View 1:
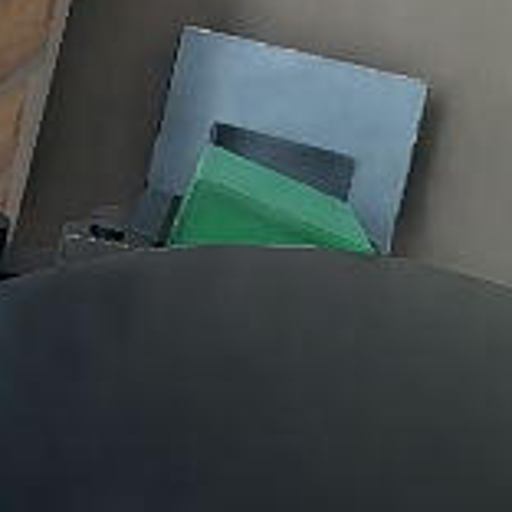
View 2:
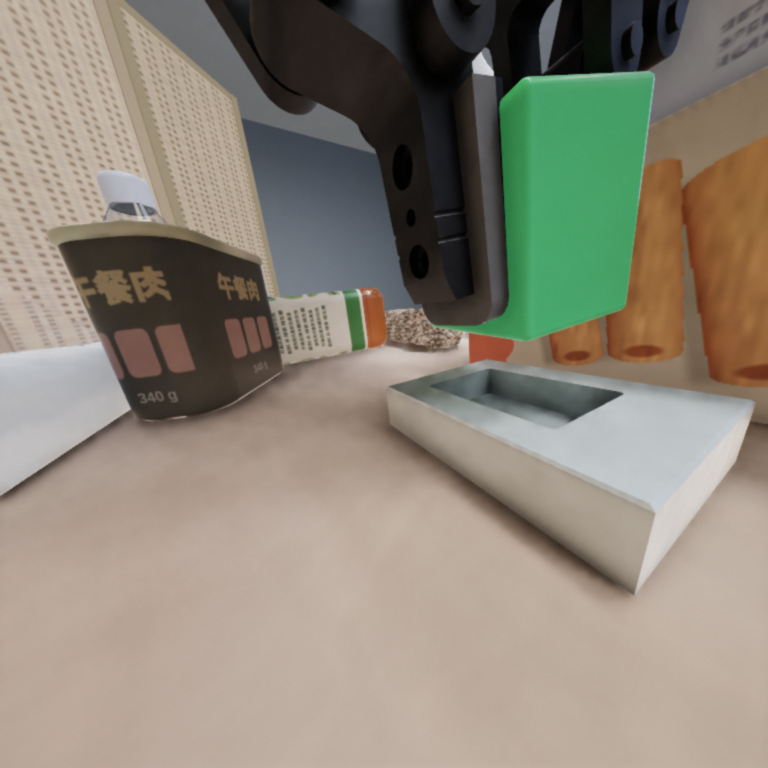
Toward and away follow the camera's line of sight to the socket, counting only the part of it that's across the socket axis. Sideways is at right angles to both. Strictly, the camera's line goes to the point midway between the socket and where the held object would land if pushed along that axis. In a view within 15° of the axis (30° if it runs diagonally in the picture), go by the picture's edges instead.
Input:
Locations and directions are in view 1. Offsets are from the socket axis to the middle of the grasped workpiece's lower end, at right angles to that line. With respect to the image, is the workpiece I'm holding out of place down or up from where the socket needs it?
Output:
down
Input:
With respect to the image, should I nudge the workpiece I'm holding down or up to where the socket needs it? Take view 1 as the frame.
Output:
up
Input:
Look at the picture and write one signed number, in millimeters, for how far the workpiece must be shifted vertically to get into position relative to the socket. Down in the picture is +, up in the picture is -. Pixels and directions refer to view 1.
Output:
-2.4 mm
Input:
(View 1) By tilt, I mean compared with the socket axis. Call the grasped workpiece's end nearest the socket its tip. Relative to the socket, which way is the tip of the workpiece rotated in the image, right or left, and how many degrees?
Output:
Left, 7 degrees
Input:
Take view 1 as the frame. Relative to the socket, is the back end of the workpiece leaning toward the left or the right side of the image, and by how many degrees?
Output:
Toward the right side, 7 degrees
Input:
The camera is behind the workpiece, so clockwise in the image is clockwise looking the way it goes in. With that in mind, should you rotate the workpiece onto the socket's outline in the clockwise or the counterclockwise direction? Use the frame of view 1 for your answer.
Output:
Rotate it in the counterclockwise direction.
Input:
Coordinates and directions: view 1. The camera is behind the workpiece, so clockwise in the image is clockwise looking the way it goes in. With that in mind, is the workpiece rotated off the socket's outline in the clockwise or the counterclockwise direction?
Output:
It's rotated off in the clockwise direction.
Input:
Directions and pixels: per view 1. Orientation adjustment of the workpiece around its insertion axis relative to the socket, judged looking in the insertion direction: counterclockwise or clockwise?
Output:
counterclockwise
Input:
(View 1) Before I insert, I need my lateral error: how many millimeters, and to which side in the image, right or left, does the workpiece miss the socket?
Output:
2.4 mm, left
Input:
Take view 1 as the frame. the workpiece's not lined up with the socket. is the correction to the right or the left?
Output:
to the right
